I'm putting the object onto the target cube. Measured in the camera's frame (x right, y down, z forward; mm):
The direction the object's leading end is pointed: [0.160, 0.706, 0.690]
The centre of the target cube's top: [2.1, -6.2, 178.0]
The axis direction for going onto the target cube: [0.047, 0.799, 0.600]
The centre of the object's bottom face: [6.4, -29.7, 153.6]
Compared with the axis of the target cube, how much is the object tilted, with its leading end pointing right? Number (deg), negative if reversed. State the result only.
7
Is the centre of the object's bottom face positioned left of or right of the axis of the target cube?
Right
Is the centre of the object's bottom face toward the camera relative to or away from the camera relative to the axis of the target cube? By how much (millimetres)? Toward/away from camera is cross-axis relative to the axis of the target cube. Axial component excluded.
Toward, 5.5 mm
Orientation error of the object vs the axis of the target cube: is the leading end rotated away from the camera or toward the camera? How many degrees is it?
Away, 7°
